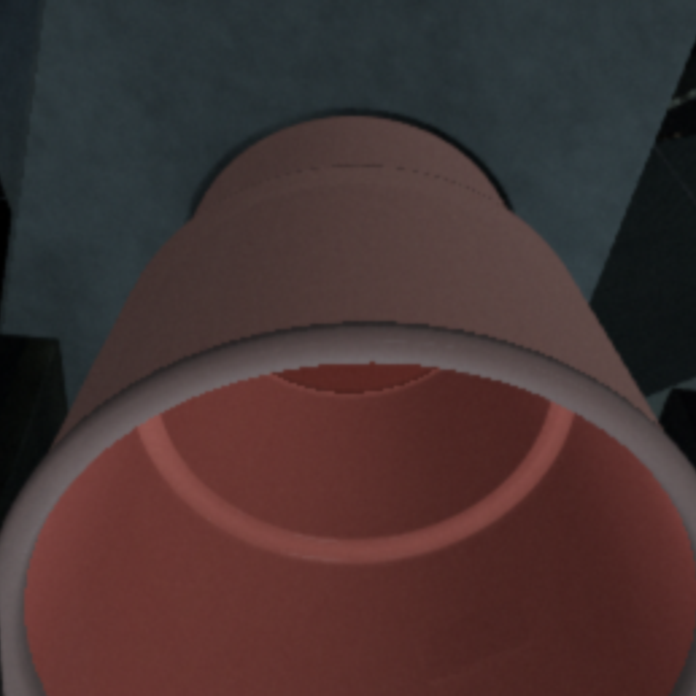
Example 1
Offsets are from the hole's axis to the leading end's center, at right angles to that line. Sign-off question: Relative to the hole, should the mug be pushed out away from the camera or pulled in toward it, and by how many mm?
Out away from the camera, 2.7 mm

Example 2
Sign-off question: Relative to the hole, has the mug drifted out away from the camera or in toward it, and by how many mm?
In toward the camera, 2.7 mm

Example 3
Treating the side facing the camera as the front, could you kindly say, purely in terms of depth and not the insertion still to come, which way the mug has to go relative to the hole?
Toward the back
